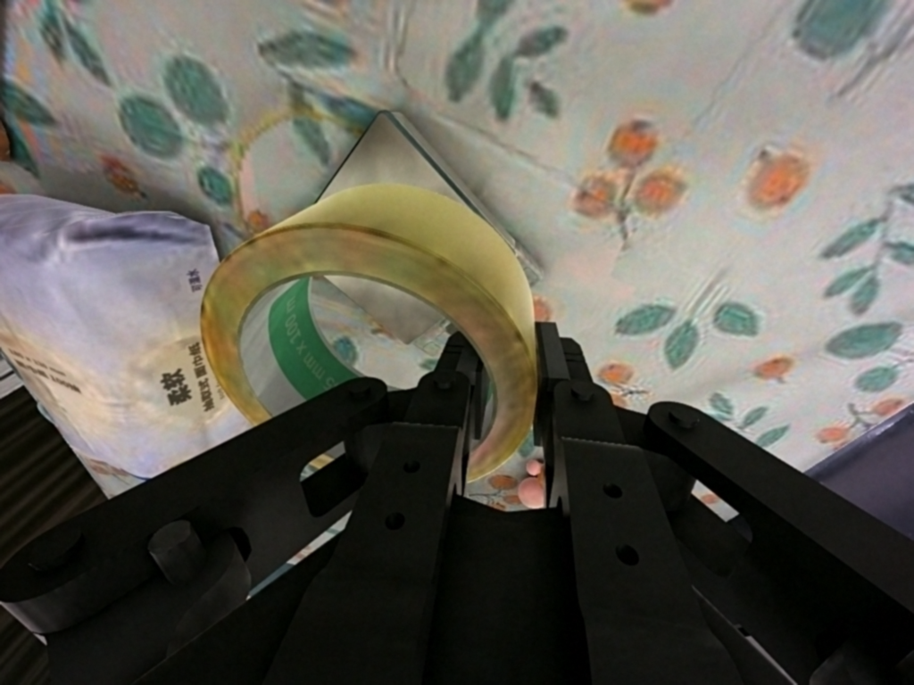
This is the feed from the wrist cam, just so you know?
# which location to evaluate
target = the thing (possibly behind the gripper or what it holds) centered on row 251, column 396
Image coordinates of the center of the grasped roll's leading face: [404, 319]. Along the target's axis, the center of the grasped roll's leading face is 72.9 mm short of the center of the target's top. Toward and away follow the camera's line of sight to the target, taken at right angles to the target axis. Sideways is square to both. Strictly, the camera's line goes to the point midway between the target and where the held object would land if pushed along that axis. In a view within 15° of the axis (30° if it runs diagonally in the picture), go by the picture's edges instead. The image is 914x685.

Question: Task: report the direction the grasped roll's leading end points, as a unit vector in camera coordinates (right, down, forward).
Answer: [0.15, -0.57, 0.80]
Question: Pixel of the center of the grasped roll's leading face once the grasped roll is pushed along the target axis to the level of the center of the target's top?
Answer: [438, 250]
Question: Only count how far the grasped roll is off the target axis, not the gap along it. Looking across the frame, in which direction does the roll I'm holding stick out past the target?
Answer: To the right.
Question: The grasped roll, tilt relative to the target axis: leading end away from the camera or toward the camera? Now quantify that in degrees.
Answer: Away, 0.3 degrees
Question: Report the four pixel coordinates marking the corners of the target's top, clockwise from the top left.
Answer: [380, 105], [519, 258], [407, 348], [283, 244]
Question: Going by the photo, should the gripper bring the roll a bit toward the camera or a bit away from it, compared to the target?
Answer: A bit away from the camera, 15.0 mm.
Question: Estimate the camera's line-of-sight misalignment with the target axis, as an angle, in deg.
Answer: 27.9 degrees
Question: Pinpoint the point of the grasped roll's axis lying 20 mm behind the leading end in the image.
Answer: [388, 349]
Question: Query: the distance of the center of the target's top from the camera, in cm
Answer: 21.1 cm
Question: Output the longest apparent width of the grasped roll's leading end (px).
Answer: 263 px
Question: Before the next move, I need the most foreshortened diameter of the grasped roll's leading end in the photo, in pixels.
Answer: 213 px
